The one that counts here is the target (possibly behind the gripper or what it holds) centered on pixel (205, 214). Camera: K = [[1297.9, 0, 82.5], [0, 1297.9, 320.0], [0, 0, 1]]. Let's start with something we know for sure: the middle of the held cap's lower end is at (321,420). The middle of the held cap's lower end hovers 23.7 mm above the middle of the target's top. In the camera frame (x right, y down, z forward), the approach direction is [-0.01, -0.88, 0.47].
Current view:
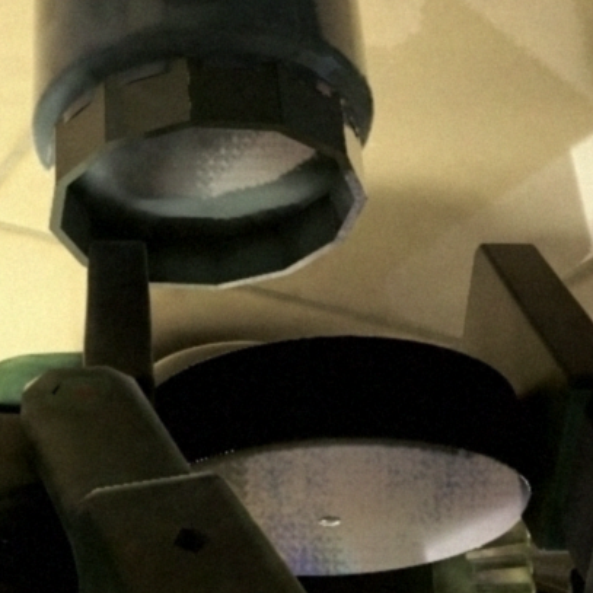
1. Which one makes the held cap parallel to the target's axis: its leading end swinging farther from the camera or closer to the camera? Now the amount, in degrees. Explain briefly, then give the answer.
Leading end at (321,420)
10 mm back along its center line: (328,500)
If it were straight, that would be at (330,501)
The difference has a component of 0.4 px closer to the camera
At about 2.95 px/mm, that's 0.4 / 2.95 = 0.1 mm
Its back end leans asin(0.1 / 10) = 1° that way, so its leading end points farther from the camera
Answer: Closer, 1°
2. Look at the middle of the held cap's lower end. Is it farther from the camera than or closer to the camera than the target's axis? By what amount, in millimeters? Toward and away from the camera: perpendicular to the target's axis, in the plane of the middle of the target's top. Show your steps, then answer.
Leading end at (321,420), target at (205,214)
Gap along the axis ≈ 23.7 mm
Pushed straight on, it lands at (304,248)
Its miss has a component of 42.6 px farther from the camera
Scale that way ≈ 4.2 px/mm
Offset = 42.6 / 4.2 = 10.1 mm
Answer: Farther, 10.1 mm
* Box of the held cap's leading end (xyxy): [134, 333, 517, 488]
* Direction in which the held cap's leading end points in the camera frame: [0.02, -0.88, 0.47]
